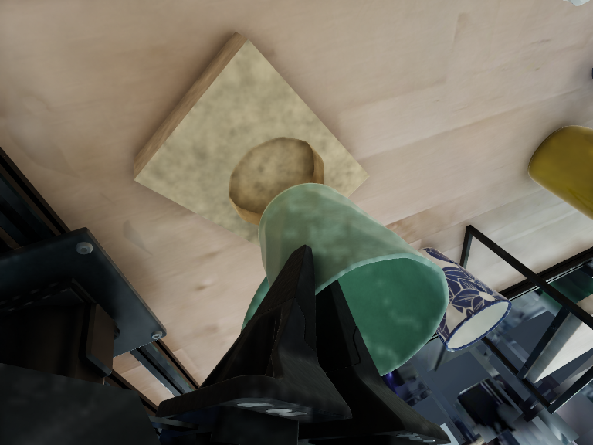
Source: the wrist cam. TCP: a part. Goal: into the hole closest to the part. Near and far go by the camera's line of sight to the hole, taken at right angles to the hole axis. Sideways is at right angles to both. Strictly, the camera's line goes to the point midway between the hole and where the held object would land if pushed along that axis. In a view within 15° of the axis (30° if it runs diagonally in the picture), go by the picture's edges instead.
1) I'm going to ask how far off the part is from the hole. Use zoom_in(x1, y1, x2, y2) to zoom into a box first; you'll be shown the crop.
zoom_in(160, 80, 470, 390)
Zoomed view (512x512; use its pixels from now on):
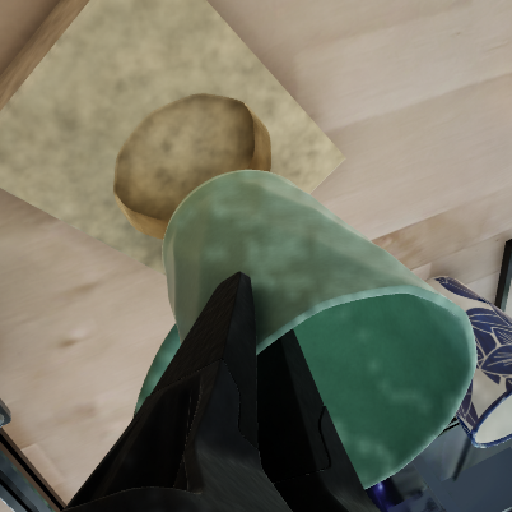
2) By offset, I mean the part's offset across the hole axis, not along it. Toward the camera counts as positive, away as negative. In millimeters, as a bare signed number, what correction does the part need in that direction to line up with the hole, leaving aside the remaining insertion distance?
28
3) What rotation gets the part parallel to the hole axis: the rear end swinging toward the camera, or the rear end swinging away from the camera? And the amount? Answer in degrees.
Away, 10 deg
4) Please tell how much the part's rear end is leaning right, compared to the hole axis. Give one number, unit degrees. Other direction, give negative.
0
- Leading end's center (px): x=238, y=240
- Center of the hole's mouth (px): x=196, y=174
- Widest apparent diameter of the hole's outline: 168 px
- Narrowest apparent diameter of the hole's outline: 137 px
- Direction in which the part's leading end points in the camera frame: [-0.29, -0.48, 0.83]
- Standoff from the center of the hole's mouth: 20 mm
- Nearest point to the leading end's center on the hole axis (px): x=212, y=198
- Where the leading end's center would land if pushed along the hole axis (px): x=221, y=215
